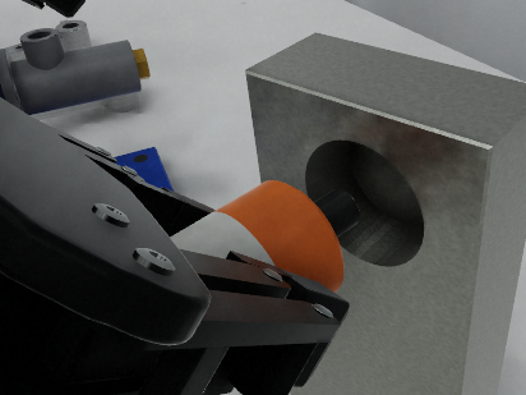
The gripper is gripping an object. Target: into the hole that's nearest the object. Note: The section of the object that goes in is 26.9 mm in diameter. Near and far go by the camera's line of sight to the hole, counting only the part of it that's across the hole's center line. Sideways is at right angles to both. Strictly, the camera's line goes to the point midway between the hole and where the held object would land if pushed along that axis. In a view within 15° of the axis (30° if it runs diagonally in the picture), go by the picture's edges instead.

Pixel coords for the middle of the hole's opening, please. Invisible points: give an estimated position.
(360, 205)
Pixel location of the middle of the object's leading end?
(346, 205)
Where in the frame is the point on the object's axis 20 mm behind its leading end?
(277, 252)
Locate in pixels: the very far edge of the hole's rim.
(327, 232)
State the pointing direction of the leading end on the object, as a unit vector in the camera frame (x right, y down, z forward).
[0.74, -0.47, 0.49]
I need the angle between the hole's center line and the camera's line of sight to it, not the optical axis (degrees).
50°
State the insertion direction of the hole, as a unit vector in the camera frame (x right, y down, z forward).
[0.64, -0.50, 0.58]
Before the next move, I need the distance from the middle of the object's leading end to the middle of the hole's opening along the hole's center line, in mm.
4.6 mm
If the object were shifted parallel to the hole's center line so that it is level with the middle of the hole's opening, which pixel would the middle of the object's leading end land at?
(359, 195)
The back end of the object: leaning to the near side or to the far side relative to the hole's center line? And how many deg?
Far side, 6°
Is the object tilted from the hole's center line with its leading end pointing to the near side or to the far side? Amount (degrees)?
Near side, 6°
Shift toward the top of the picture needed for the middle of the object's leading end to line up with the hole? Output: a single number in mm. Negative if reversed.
-2.1
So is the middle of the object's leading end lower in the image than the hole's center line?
No
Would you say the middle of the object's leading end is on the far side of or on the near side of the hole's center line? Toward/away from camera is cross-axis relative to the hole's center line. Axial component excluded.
Near side
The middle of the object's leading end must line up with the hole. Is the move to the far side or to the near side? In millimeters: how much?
Far side, 1.8 mm
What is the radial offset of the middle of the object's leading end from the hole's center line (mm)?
2.7 mm
